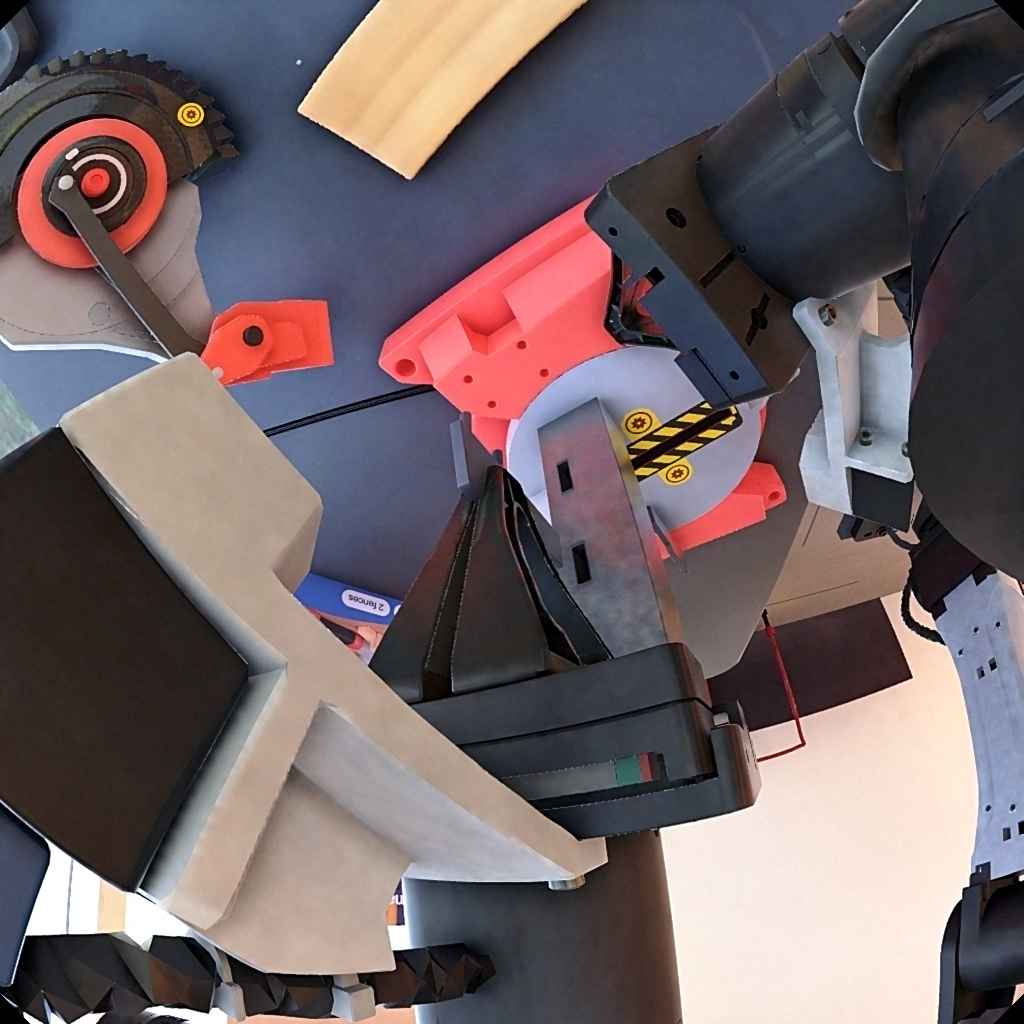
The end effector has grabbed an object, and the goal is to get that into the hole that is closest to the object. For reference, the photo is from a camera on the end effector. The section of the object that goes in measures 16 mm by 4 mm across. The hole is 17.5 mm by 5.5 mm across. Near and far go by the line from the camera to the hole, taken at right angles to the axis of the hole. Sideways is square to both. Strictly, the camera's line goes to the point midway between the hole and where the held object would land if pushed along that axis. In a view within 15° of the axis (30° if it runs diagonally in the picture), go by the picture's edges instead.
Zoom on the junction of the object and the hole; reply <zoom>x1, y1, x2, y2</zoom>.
<zoom>520, 520, 620, 620</zoom>
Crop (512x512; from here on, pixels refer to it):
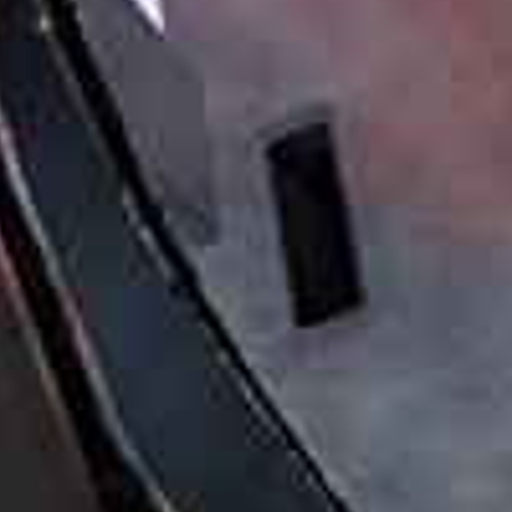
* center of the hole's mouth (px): [312, 222]

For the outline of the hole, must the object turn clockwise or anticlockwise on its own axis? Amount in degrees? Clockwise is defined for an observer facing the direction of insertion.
anticlockwise, 1 degree

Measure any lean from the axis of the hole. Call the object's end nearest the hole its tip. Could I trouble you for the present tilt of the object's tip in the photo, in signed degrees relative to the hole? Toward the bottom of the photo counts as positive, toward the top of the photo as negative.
+3°

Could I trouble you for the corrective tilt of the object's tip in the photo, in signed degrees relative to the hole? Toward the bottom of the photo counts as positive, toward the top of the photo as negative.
-3°
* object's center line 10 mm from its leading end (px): [129, 100]

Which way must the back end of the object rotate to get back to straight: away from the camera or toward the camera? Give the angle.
Away from the camera, 4°

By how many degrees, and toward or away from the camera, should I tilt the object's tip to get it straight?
4 degrees, toward the camera.
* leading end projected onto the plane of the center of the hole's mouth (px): [266, 238]
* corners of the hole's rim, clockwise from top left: [265, 144], [327, 116], [363, 305], [297, 333]
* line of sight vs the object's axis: 39 degrees
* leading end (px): [190, 167]

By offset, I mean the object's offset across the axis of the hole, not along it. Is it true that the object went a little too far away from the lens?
Yes

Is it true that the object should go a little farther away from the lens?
No

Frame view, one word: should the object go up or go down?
up
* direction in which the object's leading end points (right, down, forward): [0.49, 0.53, 0.69]
